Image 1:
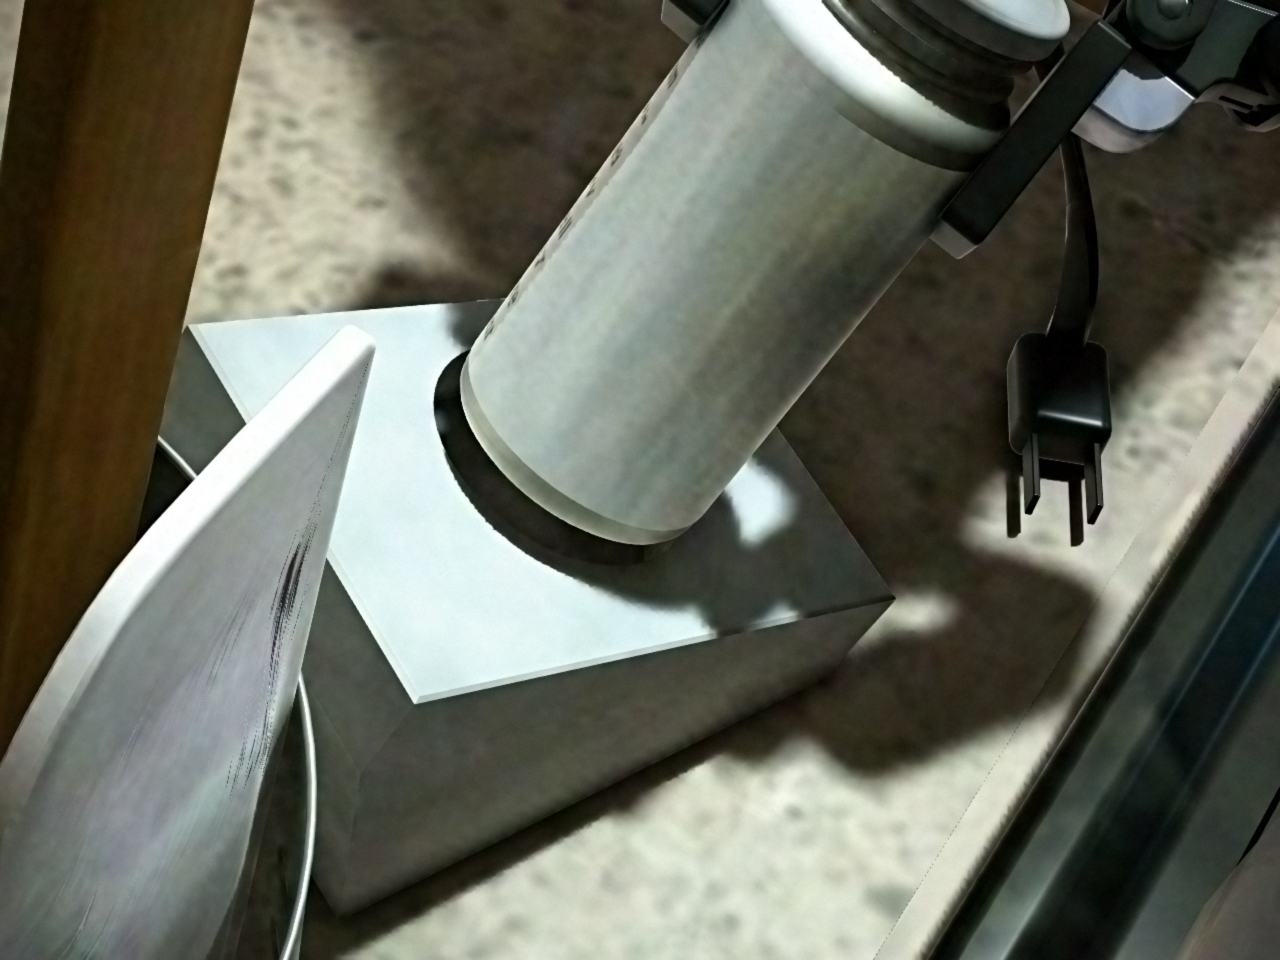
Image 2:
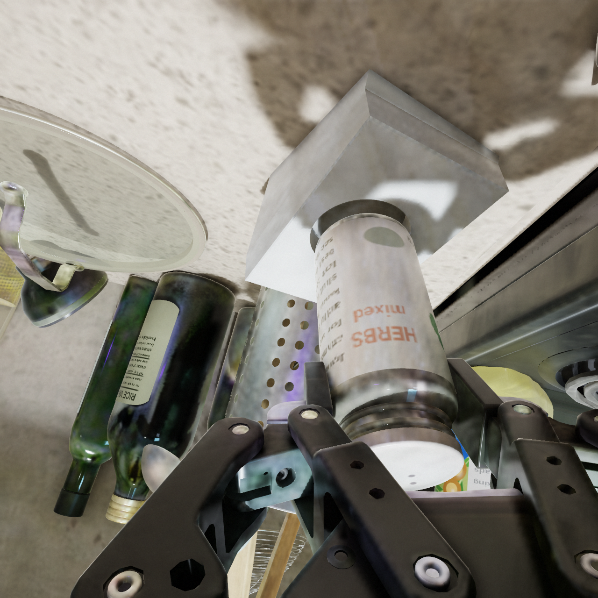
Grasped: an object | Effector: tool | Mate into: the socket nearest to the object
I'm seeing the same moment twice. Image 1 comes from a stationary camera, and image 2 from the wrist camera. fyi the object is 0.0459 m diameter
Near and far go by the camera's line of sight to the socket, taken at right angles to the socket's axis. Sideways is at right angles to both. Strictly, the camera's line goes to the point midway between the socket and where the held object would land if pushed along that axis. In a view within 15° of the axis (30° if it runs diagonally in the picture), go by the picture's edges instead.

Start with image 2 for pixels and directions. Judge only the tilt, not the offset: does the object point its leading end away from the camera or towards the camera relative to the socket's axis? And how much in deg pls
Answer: away, 7 degrees
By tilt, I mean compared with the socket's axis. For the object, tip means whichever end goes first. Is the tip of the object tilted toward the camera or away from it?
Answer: away
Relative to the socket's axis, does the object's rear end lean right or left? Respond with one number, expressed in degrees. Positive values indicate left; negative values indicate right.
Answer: -1
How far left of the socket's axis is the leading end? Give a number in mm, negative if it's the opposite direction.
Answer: -0.6
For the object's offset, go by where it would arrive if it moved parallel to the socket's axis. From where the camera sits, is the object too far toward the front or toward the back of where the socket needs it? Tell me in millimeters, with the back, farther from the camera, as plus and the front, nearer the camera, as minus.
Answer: +3.8 mm
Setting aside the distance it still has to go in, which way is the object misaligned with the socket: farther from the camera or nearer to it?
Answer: Farther
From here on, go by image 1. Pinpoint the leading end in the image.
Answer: (571, 451)
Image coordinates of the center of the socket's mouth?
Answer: (561, 451)
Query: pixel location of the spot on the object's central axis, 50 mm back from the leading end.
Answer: (744, 225)
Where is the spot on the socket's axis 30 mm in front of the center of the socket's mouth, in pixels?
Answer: (654, 330)
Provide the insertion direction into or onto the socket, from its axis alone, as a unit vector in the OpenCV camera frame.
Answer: [-0.50, 0.63, 0.59]
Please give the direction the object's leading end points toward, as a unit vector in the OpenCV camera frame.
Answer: [-0.54, 0.69, 0.49]
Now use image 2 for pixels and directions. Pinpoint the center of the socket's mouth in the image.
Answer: (359, 237)
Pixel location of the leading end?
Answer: (362, 248)
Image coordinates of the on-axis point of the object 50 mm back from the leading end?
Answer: (376, 332)
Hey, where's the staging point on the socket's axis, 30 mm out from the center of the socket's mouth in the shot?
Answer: (366, 288)
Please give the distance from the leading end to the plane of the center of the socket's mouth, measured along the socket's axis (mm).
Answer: 4.0 mm
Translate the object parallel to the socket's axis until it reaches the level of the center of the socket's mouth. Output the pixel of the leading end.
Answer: (361, 242)
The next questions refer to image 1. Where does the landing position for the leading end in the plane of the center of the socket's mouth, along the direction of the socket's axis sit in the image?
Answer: (559, 467)
